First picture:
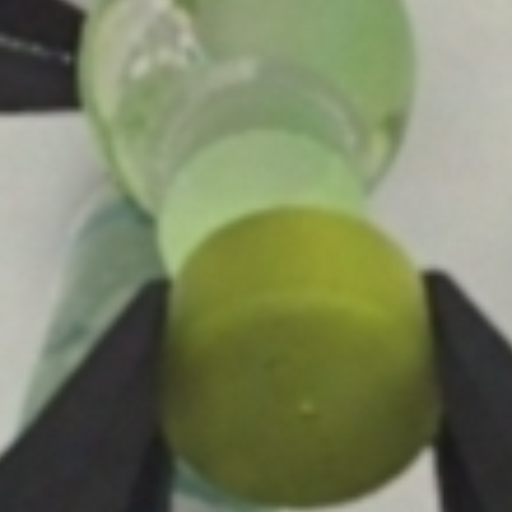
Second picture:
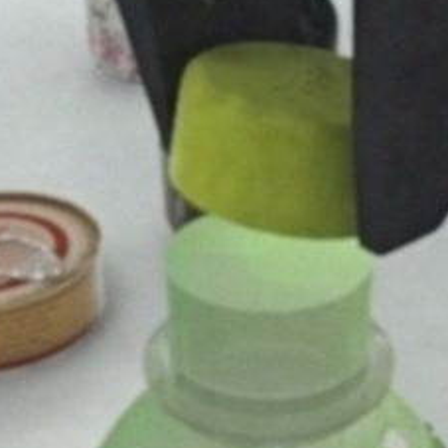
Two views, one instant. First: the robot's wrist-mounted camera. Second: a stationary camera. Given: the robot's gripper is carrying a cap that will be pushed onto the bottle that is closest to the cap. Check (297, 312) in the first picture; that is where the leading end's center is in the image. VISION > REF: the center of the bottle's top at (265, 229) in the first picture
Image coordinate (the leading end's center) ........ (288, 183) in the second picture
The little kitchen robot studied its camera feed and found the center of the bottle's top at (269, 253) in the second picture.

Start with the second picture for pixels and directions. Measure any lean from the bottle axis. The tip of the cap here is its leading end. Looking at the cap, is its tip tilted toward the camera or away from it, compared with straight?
toward
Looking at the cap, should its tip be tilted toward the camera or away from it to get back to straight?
away
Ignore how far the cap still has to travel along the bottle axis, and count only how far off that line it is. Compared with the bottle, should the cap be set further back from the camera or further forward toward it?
Further forward
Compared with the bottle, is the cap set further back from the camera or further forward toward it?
Further back
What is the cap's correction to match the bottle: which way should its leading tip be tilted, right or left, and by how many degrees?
Right, 9 degrees
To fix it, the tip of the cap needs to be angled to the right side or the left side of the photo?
It needs to be angled to the right side.
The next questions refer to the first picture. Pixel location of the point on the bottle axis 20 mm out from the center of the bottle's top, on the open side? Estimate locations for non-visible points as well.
(276, 339)
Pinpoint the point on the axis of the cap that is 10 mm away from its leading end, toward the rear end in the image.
(298, 385)
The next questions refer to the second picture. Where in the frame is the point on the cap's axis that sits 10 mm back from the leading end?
(301, 110)
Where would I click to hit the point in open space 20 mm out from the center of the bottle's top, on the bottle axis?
(267, 103)
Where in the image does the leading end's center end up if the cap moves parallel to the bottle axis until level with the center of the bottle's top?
(288, 222)
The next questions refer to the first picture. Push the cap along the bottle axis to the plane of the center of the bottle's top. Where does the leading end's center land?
(293, 283)
